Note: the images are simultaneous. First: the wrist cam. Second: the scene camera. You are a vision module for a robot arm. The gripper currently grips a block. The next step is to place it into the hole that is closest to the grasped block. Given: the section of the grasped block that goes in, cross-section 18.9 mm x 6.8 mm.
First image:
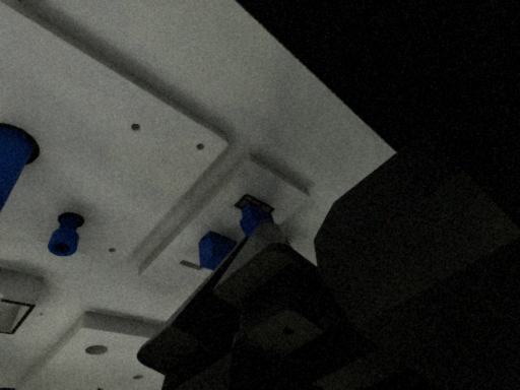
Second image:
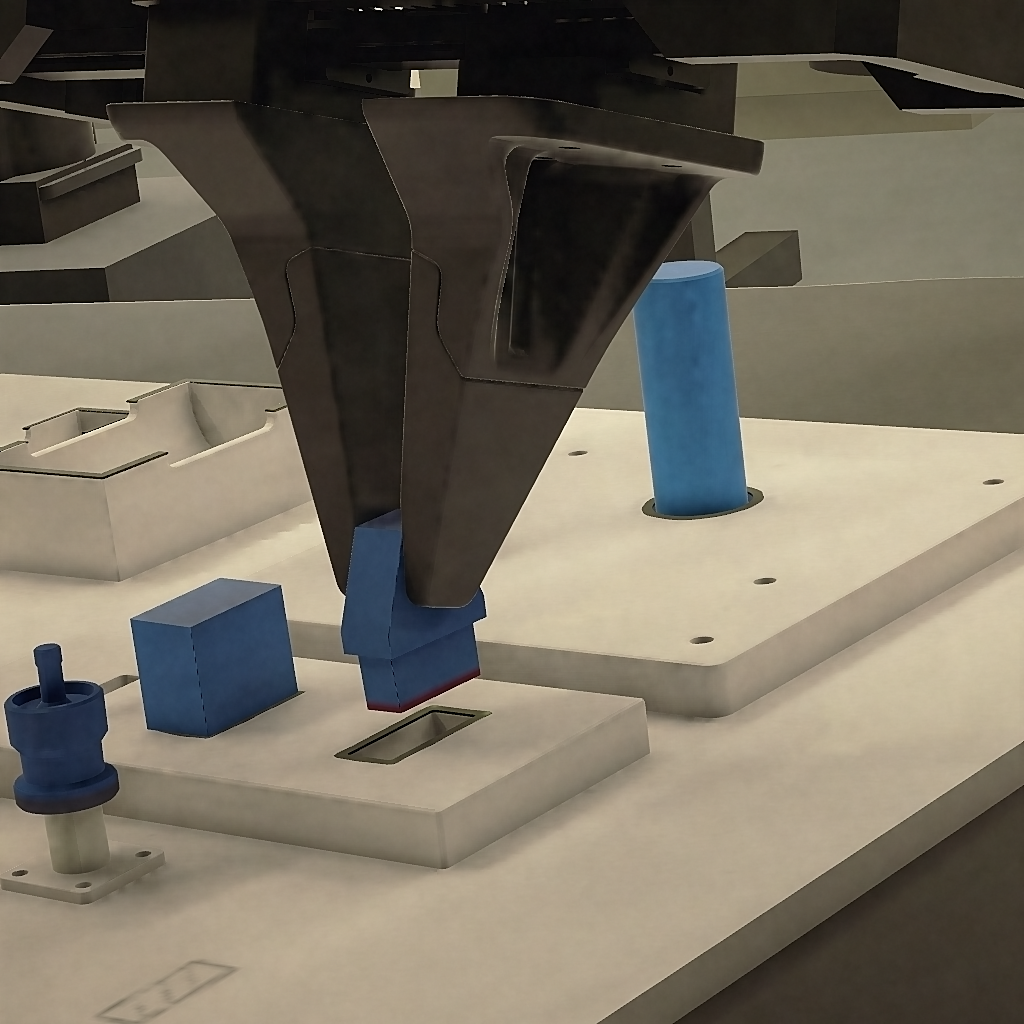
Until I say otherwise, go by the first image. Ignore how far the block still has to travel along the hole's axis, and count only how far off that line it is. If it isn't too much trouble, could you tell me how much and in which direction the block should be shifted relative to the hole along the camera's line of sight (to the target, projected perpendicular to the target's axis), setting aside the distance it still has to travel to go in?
2.5 mm away from the camera
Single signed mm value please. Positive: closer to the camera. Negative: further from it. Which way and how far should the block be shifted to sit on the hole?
-2.5
